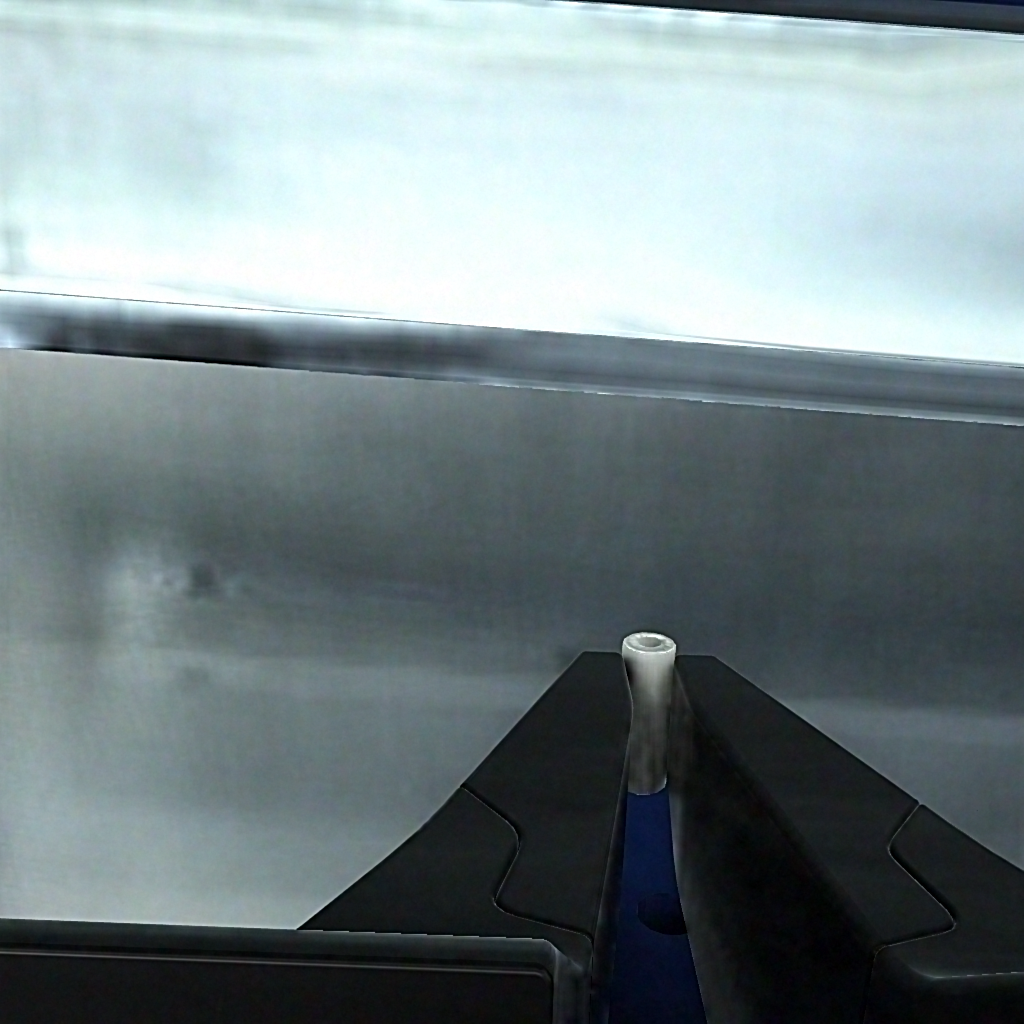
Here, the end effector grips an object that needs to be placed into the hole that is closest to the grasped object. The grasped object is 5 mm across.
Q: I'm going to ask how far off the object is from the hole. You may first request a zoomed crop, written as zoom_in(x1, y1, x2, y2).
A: zoom_in(410, 534, 900, 1024)
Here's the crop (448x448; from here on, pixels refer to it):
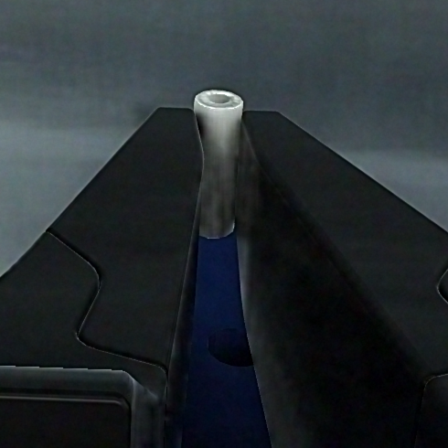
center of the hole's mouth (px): (236, 346)
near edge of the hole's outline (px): (235, 366)
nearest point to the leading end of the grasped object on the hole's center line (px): (245, 218)
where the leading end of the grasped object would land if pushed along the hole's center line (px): (203, 357)
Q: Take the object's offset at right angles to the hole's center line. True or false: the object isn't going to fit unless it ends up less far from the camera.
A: False
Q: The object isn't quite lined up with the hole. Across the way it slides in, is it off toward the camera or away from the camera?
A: toward
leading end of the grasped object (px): (210, 226)
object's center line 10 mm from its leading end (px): (216, 142)
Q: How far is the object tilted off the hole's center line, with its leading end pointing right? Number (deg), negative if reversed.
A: -0.2
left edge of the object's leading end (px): (187, 224)
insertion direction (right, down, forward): [-0.02, 0.95, 0.30]
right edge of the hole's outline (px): (267, 350)
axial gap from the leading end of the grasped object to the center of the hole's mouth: 16.6 mm
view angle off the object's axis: 58.8°
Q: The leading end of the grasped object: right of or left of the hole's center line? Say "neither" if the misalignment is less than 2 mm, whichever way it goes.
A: left
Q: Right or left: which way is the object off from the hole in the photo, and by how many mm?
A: Left, 3.7 mm
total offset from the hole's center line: 4.5 mm
